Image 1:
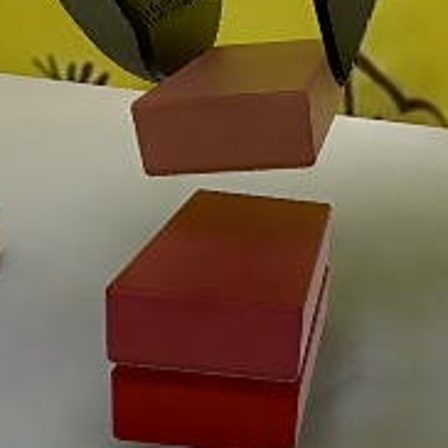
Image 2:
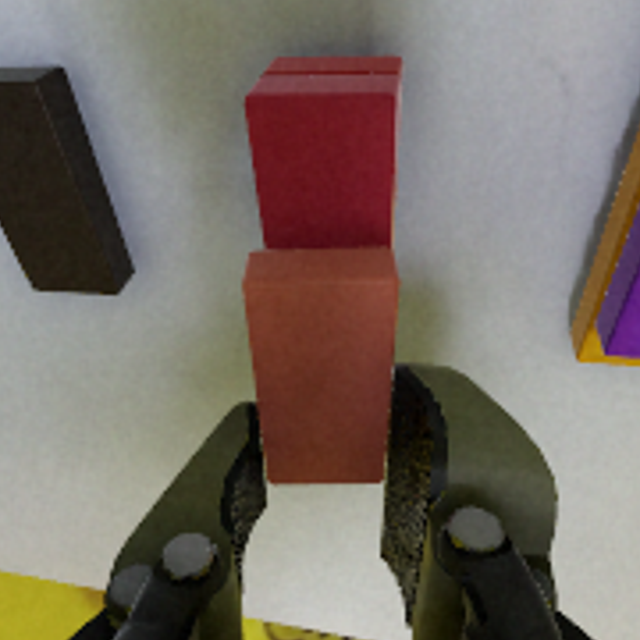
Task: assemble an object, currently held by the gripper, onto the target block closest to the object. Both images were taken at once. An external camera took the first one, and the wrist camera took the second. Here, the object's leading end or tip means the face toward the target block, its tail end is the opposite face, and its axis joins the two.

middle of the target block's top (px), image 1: (239, 236)
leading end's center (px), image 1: (260, 129)
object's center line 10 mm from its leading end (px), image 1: (253, 78)
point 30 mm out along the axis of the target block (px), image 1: (246, 63)
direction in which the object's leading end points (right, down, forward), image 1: [0.07, 0.88, 0.46]
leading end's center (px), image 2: (322, 362)
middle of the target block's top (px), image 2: (324, 237)
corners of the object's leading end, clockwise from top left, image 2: (246, 248), (394, 244), (379, 447), (270, 449)
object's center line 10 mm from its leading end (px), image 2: (323, 391)
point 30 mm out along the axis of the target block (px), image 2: (298, 323)
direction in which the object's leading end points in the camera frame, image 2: [0.01, -0.64, 0.77]
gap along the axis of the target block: 14.7 mm
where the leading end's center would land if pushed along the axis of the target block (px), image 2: (332, 322)
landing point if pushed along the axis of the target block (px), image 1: (256, 200)

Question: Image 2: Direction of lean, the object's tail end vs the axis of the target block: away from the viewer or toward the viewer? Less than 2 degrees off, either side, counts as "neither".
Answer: toward

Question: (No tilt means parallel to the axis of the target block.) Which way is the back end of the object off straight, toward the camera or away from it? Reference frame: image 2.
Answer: Toward the camera, by 6.6°.

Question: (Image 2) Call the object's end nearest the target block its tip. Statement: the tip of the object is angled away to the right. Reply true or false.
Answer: false

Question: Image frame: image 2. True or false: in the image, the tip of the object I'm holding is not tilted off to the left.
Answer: False

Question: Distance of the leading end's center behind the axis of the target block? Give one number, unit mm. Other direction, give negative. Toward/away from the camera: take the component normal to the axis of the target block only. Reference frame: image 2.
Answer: 23.3

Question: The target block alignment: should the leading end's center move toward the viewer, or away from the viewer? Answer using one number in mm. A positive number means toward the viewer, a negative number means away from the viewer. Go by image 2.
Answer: 23.3

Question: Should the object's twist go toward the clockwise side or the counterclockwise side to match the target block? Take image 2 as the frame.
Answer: counterclockwise

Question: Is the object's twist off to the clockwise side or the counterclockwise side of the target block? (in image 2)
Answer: clockwise

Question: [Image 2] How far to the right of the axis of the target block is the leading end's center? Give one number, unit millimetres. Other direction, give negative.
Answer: 6.9

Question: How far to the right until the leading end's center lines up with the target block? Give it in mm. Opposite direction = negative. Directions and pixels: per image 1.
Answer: -3.0

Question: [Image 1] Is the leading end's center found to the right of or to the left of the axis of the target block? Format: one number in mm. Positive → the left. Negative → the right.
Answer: -3.0

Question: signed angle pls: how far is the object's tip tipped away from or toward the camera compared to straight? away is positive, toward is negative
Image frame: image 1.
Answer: +2.5°

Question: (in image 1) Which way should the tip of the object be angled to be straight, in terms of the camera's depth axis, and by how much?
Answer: Toward the camera, 2.5°
